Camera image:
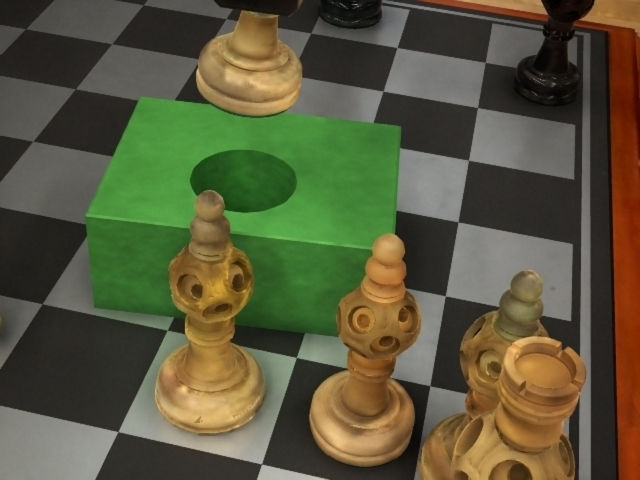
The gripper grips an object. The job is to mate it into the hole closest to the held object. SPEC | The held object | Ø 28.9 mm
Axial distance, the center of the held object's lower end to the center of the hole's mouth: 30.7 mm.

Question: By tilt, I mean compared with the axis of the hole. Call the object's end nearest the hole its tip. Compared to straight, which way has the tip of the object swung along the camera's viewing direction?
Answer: Away from the camera
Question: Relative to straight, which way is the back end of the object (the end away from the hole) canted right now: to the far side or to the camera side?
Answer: Camera side
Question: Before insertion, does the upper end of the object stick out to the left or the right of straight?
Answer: right
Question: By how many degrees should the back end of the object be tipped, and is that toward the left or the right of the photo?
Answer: 6°, toward the left.
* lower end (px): (246, 89)
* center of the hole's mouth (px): (244, 179)
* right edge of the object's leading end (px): (298, 96)
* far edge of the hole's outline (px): (244, 149)
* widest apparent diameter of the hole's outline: 107 px
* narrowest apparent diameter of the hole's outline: 63 px
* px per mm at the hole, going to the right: 3.4
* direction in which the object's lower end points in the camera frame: [-0.18, 0.74, 0.64]
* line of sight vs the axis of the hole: 54°
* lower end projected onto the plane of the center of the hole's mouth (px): (244, 178)
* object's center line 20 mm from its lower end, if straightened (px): (248, 23)
